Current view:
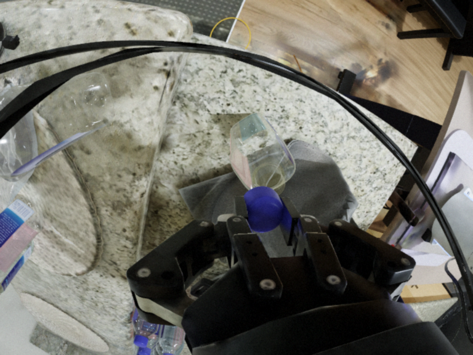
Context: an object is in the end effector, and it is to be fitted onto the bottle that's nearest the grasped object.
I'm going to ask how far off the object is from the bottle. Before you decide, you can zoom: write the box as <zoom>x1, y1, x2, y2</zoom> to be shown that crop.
<zoom>210, 140, 310, 240</zoom>
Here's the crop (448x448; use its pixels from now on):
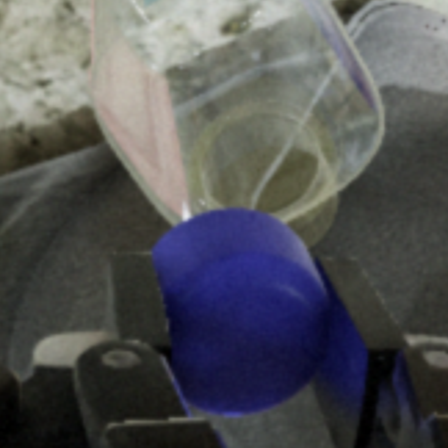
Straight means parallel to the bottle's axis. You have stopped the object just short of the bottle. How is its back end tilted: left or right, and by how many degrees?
Right, 3.5°
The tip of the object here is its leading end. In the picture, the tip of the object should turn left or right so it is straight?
right
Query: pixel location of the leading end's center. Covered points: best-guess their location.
[226, 288]
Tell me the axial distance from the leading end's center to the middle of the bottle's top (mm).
23 mm
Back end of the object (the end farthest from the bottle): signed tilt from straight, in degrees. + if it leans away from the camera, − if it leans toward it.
-3.5°
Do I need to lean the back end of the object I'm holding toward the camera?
No.
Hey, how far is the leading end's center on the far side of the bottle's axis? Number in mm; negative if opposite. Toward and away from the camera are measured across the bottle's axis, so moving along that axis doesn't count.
1
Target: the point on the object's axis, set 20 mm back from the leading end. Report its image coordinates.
[245, 349]
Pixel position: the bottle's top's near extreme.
[260, 147]
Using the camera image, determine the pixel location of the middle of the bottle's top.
[274, 205]
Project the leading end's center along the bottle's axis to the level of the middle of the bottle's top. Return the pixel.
[213, 224]
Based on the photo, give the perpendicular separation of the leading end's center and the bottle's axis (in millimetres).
12 mm
